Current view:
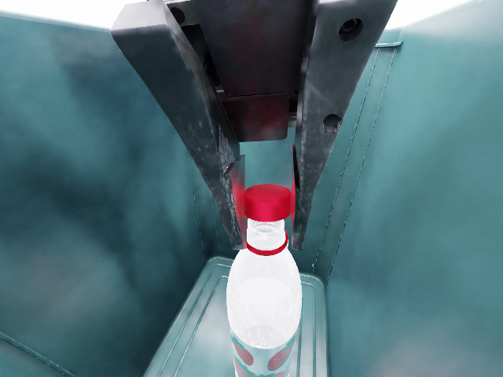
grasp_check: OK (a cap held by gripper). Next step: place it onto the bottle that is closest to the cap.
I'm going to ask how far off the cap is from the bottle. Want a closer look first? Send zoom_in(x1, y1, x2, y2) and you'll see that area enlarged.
zoom_in(220, 170, 320, 270)
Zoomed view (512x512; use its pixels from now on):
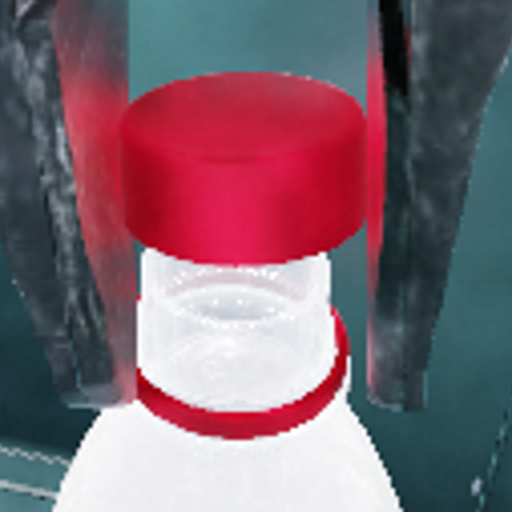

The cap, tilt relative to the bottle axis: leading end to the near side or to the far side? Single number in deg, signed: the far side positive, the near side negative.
-8.7

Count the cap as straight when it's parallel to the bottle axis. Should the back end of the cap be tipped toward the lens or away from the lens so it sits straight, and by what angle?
Toward the lens, 8.7°

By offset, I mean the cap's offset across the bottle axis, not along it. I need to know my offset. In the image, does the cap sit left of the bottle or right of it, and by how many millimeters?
Right of it, 0.9 mm

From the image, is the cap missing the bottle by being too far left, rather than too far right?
No

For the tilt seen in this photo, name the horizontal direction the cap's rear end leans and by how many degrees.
Left, 3.3°

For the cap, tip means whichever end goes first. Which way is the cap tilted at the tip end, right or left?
Right

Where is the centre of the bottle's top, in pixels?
(234, 263)

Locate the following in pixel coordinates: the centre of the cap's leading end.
(243, 205)

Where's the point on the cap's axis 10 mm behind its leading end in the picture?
(241, 135)

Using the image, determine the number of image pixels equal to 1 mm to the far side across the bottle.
4.9

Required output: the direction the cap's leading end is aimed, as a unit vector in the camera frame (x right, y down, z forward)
[0.06, 0.93, 0.37]

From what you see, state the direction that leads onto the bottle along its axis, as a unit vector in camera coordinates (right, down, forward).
[0.01, 0.86, 0.51]

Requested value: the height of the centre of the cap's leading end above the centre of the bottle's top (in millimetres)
7.7 mm

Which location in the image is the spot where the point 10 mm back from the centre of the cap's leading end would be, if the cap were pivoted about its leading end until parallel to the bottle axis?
(245, 140)

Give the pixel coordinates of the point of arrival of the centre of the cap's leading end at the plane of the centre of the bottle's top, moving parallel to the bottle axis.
(242, 252)

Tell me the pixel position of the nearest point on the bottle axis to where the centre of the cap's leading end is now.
(236, 216)
